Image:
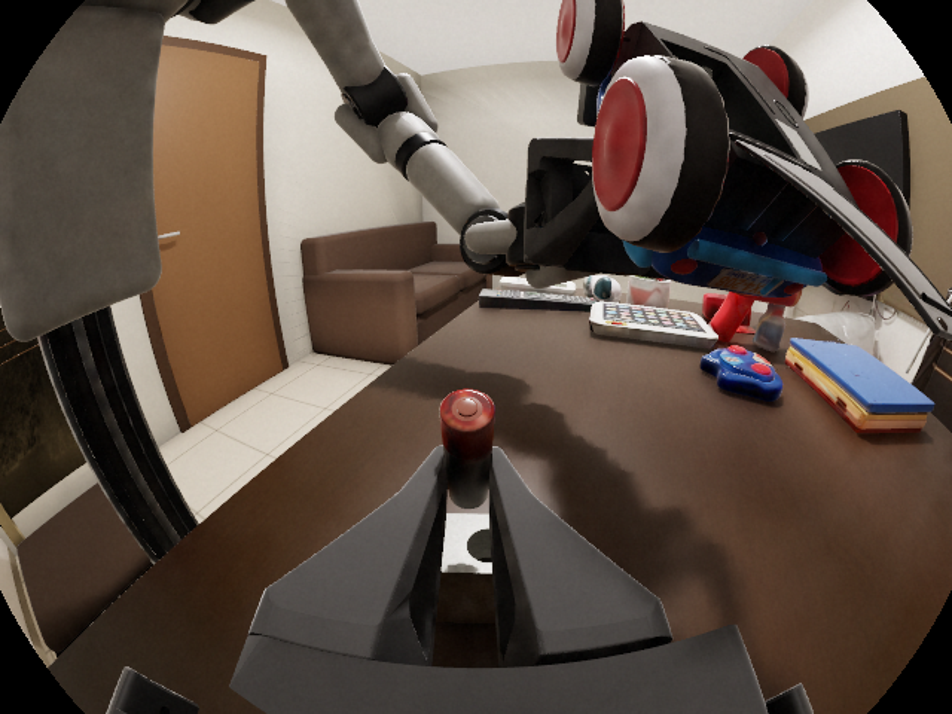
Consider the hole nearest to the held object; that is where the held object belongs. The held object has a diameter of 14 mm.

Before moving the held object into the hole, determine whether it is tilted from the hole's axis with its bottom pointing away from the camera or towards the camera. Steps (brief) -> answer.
If it were straight, the held object would be seen about 46° from end-on
It's seen about 25° from end-on
Its back end leans 46 - 25 = 21° towards the camera, so its bottom points away from the camera
So: Away

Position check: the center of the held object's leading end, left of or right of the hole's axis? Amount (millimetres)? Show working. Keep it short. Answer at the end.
Bottom at [468, 492], hole at [489, 545]
Gap along the axis ≈ 27.9 mm
Pushed straight in, it lands at [470, 539]
Its miss has a component of 19.2 px left
Scale that way ≈ 2.49 px/mm
Offset = 19.2 / 2.49 = 7.7 mm
So: Left, 7.7 mm

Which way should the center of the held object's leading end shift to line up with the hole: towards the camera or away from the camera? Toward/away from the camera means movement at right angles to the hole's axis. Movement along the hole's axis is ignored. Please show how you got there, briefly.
Bottom at [468, 492], hole at [489, 545]
Gap along the axis ≈ 27.9 mm
Pushed straight in, it lands at [470, 539]
Its miss has a component of 5.6 px away from the camera
Scale that way ≈ 1.88 px/mm
Offset = 5.6 / 1.88 = 3.0 mm
So: Towards
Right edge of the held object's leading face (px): [488, 492]
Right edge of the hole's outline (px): [511, 544]
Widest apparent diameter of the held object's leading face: 39 px
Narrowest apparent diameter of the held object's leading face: 35 px
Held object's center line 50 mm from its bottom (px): [467, 406]
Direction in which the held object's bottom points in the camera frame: [-0.01, 0.72, 0.69]
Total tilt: 21°
